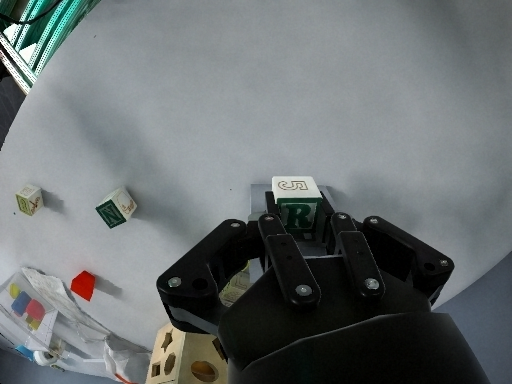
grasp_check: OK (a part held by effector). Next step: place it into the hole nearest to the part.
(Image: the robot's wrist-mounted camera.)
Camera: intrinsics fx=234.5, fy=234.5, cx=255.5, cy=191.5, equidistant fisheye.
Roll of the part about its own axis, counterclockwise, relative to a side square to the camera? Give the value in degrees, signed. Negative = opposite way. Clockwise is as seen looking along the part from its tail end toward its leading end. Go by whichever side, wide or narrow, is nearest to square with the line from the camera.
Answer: 12
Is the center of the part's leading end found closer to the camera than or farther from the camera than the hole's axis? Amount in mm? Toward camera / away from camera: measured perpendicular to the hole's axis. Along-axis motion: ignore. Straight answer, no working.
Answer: farther, 1.7 mm
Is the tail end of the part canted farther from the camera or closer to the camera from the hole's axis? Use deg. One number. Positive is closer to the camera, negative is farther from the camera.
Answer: 2
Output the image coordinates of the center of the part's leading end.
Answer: (292, 221)
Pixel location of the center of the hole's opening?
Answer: (288, 225)
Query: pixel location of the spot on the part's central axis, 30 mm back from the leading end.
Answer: (296, 186)
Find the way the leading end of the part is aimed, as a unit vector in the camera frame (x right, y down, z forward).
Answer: [0.00, 0.87, 0.50]
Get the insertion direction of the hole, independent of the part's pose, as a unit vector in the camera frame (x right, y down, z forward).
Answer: [-0.03, 0.88, 0.48]
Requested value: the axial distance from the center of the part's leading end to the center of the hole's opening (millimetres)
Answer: 3.4 mm
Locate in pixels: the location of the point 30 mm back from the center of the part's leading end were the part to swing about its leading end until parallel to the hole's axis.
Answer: (297, 185)
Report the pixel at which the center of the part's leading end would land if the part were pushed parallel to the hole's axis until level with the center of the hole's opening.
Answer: (291, 225)
